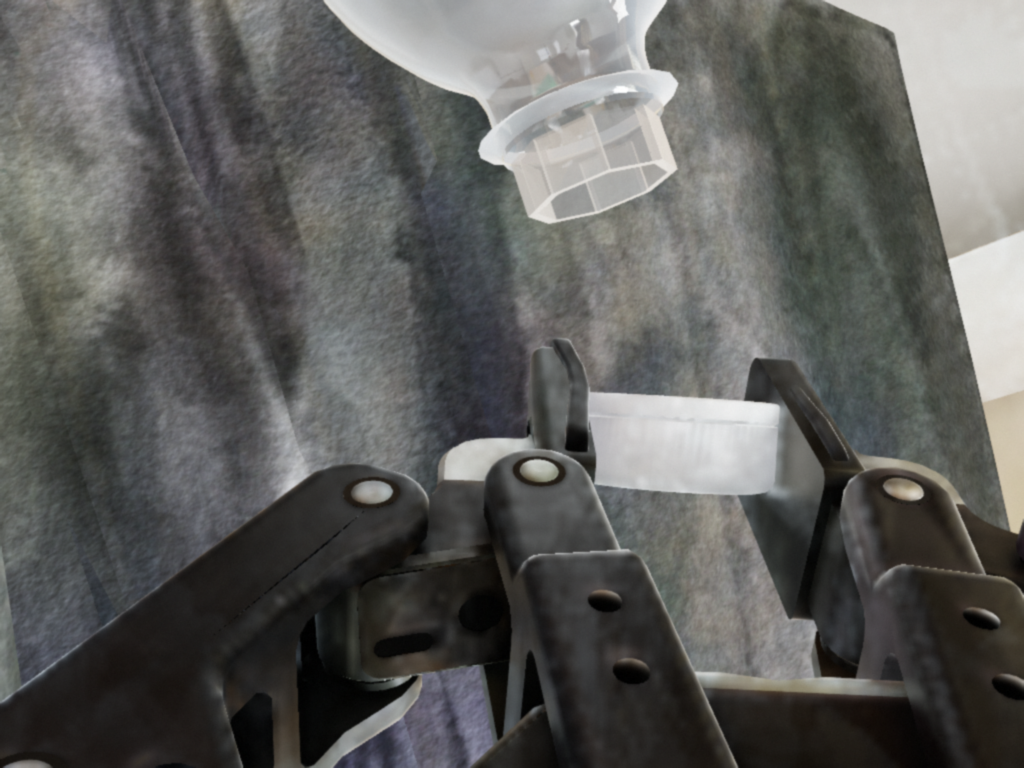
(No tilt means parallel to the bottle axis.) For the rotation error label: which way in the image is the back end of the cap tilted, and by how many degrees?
Left, 22°
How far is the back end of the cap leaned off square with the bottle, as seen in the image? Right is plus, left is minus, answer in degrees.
-22°
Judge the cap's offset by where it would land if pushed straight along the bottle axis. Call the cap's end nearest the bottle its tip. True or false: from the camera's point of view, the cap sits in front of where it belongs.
True
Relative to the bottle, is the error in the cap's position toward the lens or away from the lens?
Toward the lens
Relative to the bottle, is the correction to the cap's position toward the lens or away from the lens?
Away from the lens
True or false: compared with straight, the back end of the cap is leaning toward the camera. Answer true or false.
false
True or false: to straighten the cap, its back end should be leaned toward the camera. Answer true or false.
true
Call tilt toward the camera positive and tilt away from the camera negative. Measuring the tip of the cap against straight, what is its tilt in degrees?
+2°
